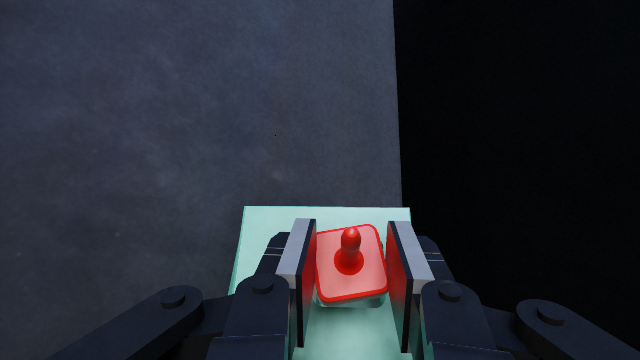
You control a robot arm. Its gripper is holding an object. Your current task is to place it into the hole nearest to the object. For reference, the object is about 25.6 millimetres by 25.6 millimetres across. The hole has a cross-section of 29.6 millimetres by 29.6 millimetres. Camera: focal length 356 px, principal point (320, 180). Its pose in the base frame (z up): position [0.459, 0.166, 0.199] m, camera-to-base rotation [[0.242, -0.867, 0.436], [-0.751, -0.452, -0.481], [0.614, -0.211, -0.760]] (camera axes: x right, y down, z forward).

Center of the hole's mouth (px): (348, 270)
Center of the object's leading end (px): (348, 266)
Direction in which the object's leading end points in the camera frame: [0.04, 0.48, 0.88]
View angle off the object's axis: 15.1 deg
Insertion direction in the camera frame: [0.06, 0.46, 0.89]
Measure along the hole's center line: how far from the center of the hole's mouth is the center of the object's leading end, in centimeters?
Hard to tell when looking along the axis: probably 1.00 to 2.60 cm. A look from the side would settle it.
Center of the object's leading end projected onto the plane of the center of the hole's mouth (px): (347, 277)
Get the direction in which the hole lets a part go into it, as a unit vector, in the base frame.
[0.00, -0.68, -0.74]
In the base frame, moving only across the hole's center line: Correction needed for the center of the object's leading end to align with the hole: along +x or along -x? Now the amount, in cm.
+x, 0.31 cm
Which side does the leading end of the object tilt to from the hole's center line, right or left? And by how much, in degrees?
Left, 0.8 deg
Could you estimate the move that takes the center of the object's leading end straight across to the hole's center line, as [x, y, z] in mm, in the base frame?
[3.1, 0.1, -0.1]
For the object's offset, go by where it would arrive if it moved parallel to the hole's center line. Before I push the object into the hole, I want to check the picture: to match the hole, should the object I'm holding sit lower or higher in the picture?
higher
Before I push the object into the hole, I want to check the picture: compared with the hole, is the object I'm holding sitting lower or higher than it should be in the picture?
lower
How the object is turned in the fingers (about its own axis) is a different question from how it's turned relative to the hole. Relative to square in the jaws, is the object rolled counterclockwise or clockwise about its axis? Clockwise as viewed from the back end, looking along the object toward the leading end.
Counterclockwise
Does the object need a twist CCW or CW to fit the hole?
It needs an 11.2° twist CW.
